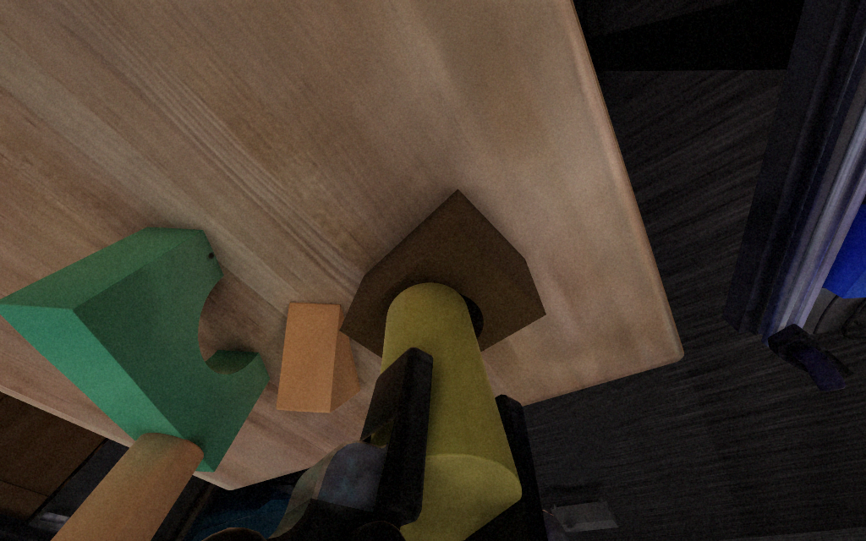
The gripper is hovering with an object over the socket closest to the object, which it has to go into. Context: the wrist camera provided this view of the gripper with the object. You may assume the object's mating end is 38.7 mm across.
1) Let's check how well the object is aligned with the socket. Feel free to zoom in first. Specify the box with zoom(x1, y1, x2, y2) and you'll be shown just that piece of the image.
zoom(270, 161, 650, 541)
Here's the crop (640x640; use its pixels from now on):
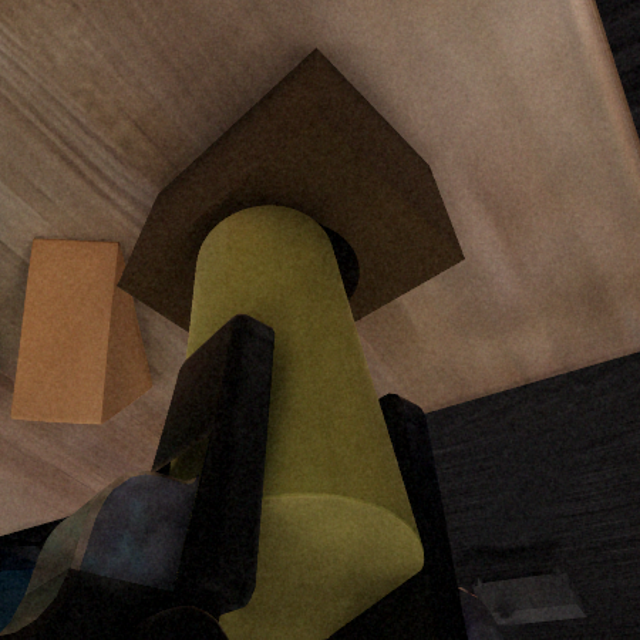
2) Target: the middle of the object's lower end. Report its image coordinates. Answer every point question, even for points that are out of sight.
[265, 265]
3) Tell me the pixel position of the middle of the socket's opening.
[289, 274]
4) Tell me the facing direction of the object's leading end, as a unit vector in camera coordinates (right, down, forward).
[-0.06, -0.43, 0.90]
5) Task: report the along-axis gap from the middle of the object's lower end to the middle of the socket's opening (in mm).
5.3 mm
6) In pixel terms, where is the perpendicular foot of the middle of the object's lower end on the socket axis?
[288, 287]
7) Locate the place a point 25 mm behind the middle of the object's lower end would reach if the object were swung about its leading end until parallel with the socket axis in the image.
[257, 339]
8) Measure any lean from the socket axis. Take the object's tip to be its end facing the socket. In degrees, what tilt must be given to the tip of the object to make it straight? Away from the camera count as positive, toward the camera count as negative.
-8.8°
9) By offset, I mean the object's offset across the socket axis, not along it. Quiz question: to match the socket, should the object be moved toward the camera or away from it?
Away from it
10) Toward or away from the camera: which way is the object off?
Toward the camera
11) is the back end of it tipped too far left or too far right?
right
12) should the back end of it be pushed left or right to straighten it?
left
